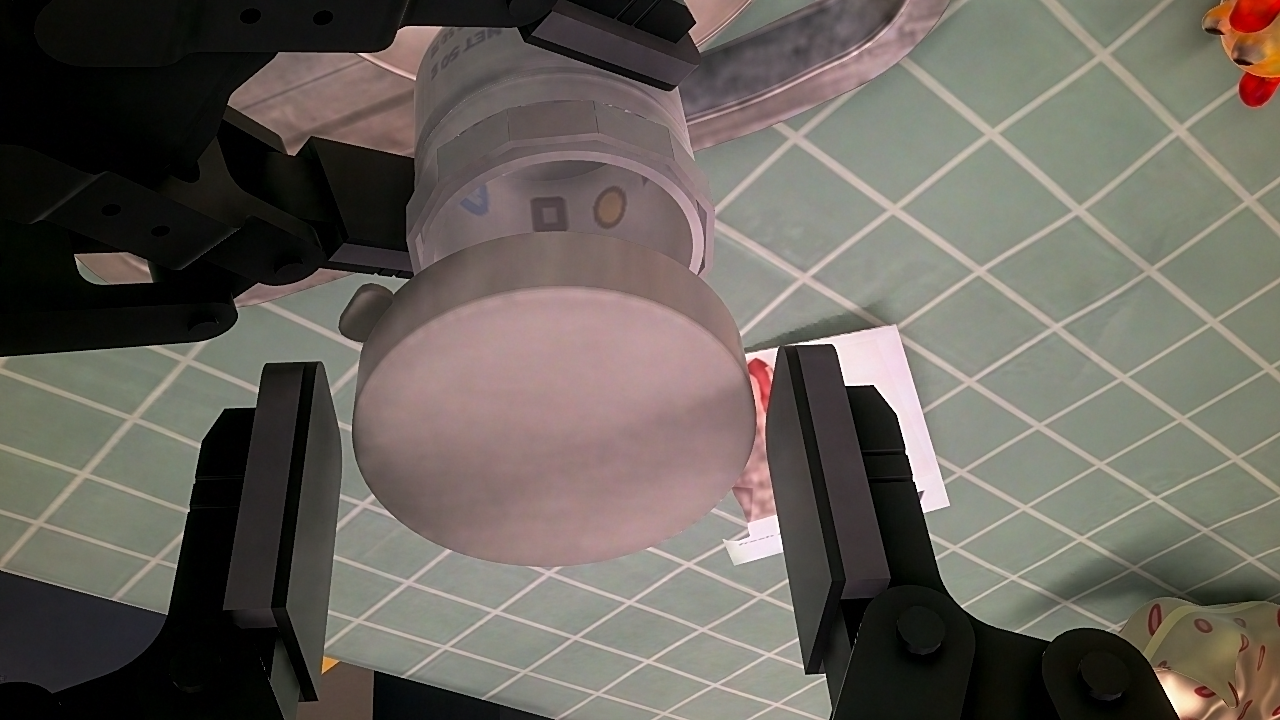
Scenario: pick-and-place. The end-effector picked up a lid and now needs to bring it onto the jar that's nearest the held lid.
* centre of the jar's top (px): (565, 261)
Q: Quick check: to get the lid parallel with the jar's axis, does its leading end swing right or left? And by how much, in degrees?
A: left, 1°
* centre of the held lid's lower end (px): (541, 378)
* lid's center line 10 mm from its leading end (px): (543, 431)
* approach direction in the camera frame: [-0.11, -0.76, 0.65]
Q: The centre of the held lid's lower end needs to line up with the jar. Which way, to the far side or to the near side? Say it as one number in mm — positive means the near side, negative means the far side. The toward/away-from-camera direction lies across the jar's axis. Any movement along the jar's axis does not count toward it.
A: -11.8
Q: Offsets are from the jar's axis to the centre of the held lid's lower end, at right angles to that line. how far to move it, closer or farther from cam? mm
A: farther, 11.8 mm
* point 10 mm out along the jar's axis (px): (569, 306)
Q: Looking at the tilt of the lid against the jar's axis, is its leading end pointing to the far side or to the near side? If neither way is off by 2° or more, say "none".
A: far side
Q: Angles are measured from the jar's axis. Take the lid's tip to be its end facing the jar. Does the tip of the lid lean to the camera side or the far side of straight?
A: It leans to the far side, by 6°.
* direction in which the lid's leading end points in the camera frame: [-0.08, -0.68, 0.73]
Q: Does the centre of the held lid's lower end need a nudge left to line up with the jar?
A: no
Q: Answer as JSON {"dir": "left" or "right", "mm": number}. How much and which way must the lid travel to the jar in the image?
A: {"dir": "right", "mm": 5.0}
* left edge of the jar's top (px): (422, 272)
